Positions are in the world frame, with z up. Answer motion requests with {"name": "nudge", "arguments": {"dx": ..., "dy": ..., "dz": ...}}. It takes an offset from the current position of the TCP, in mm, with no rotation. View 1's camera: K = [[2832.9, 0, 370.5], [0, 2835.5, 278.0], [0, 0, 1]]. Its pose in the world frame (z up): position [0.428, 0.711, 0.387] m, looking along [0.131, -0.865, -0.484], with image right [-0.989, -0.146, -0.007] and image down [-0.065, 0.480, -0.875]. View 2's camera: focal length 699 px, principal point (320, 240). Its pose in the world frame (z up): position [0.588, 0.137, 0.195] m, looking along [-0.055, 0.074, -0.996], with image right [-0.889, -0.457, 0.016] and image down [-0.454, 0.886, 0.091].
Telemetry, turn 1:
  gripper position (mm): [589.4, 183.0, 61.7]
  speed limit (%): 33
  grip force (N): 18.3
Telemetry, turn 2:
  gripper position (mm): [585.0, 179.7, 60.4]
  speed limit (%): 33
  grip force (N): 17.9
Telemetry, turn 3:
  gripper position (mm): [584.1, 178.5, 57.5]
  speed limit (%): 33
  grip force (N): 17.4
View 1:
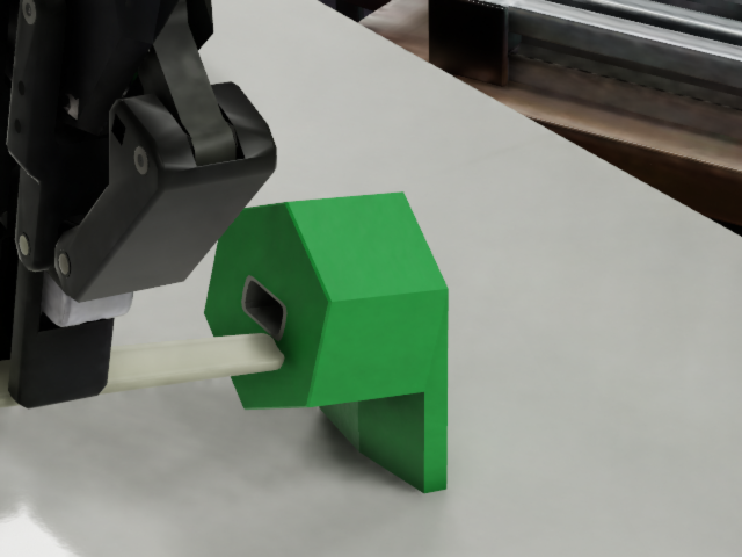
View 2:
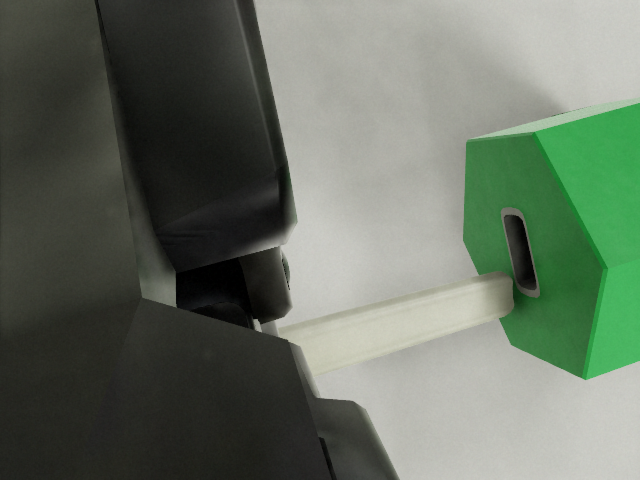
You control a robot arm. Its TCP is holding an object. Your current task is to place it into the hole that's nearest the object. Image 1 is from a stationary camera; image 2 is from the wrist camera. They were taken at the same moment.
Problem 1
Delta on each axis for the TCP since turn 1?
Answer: [-5.3, -4.5, -4.2]
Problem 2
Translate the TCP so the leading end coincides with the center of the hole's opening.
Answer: {"name": "nudge", "arguments": {"dx": 4.5, "dy": -8.1, "dz": 6.9}}
